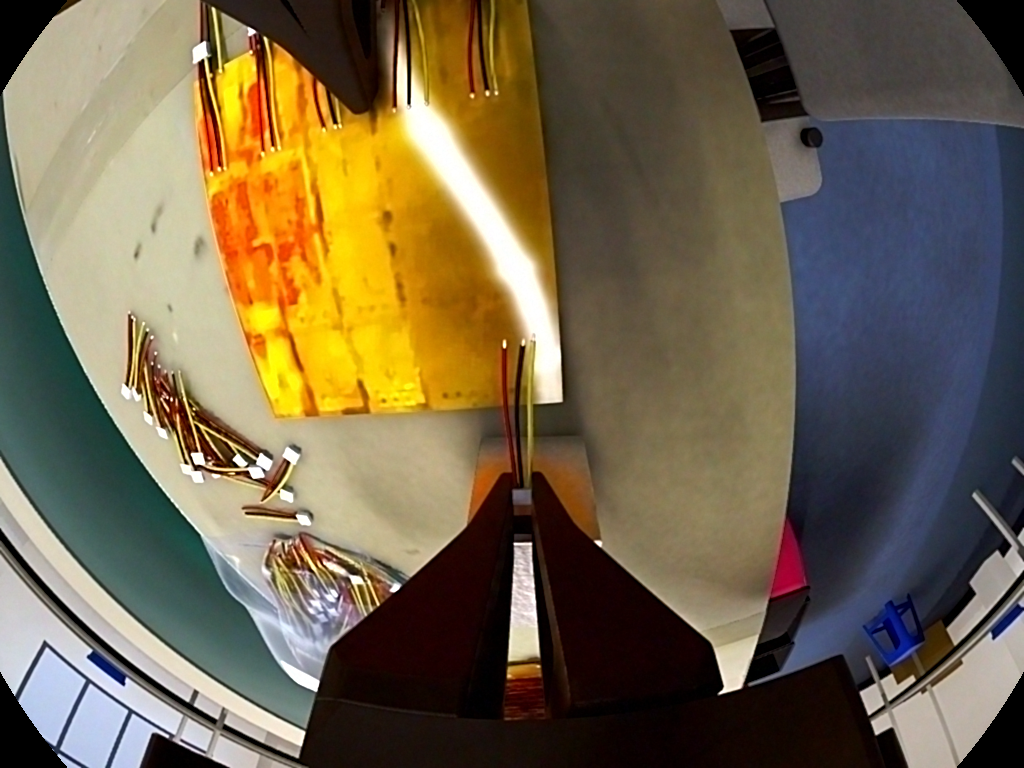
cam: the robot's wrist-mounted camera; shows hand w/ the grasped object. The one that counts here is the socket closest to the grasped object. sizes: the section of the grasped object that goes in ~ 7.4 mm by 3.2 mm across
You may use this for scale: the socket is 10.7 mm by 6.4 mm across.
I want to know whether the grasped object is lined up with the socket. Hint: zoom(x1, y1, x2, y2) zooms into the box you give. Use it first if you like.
zoom(420, 440, 580, 600)
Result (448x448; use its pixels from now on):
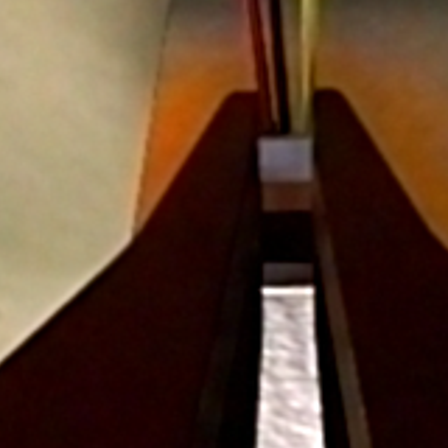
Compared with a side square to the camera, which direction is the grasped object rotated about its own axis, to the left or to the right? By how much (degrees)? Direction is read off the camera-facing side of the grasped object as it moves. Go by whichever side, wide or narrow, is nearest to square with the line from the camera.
2° left
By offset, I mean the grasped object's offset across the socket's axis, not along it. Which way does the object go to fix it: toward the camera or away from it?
Toward the camera, 4.0 mm.
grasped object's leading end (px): (286, 173)
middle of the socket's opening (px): (293, 236)
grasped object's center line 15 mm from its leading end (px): (283, 64)
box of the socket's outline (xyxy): [243, 213, 345, 259]
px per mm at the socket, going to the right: 9.6
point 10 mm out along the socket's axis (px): (291, 169)
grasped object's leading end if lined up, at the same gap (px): (292, 201)
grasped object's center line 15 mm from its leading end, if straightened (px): (282, 63)
